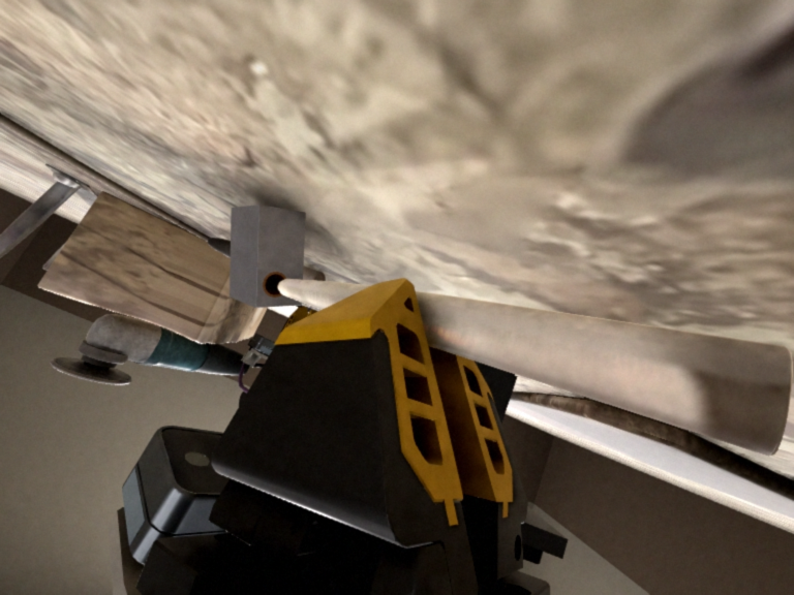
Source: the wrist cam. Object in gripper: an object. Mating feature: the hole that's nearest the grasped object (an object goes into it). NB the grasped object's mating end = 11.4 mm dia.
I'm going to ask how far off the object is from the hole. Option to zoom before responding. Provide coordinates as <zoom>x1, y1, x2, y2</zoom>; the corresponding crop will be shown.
<zoom>230, 220, 340, 330</zoom>
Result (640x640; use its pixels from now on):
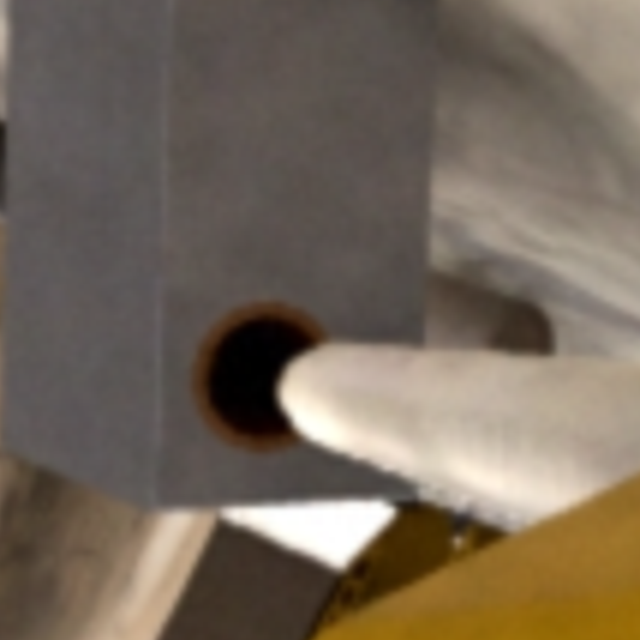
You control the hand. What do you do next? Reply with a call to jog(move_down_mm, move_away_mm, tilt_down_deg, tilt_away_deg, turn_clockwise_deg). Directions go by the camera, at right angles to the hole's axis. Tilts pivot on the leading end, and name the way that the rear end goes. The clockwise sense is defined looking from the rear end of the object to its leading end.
jog(0.1, 4.1, 1, -1, 0)
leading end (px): (308, 387)
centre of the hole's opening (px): (266, 377)
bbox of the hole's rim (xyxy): [206, 316, 324, 438]
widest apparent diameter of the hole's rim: 124 px
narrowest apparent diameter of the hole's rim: 116 px
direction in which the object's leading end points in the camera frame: [-0.72, -0.13, 0.68]
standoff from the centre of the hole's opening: 17 mm
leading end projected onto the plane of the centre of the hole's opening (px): (228, 365)
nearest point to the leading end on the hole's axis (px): (348, 400)
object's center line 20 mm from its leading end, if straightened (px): (417, 417)
